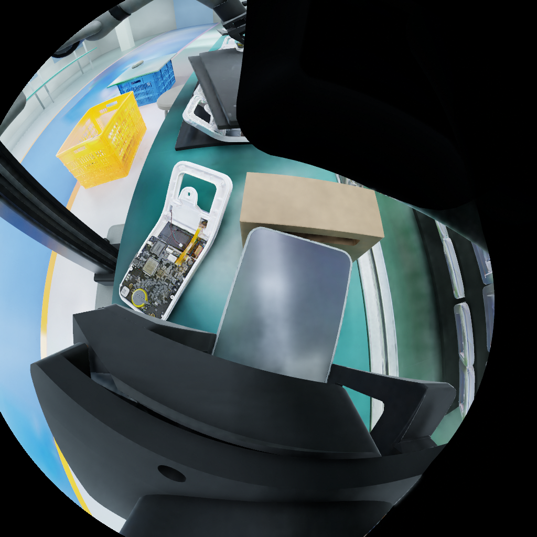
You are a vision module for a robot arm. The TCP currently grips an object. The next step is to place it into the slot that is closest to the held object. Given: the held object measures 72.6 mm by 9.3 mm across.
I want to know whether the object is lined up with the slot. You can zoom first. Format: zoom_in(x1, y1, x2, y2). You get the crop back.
zoom_in(230, 170, 460, 400)
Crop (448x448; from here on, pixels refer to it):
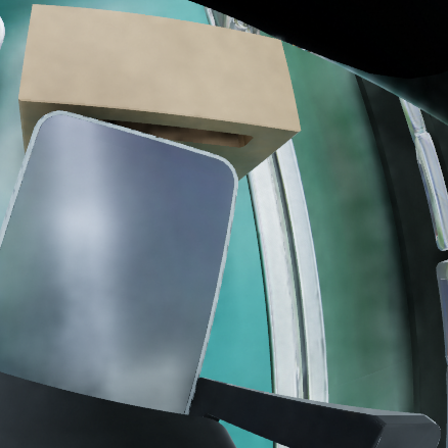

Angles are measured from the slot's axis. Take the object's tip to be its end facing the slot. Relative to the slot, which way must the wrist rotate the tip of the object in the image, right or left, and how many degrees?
Left, 12 degrees

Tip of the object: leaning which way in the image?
Right

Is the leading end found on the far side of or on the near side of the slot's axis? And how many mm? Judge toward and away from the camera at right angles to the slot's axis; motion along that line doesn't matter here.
Near side, 12.8 mm

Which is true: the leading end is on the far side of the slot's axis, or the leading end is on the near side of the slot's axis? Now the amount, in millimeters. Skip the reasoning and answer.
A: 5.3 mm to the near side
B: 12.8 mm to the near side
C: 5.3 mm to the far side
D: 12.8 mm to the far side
B

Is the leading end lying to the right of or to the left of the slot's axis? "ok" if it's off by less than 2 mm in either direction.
Left
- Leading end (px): x=142, y=137
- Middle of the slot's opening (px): x=161, y=132
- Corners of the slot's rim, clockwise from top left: x=64, y=116, x=254, y=136, x=242, y=148, x=63, y=130
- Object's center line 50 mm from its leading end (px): x=107, y=277
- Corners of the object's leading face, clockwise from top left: x=53, y=106, x=231, y=158, x=222, y=167, x=53, y=118
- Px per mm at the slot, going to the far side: 1.2
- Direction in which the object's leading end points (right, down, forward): [0.26, -0.92, 0.28]
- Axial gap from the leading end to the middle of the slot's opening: 8.3 mm
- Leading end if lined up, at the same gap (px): x=162, y=152
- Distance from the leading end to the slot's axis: 14.7 mm
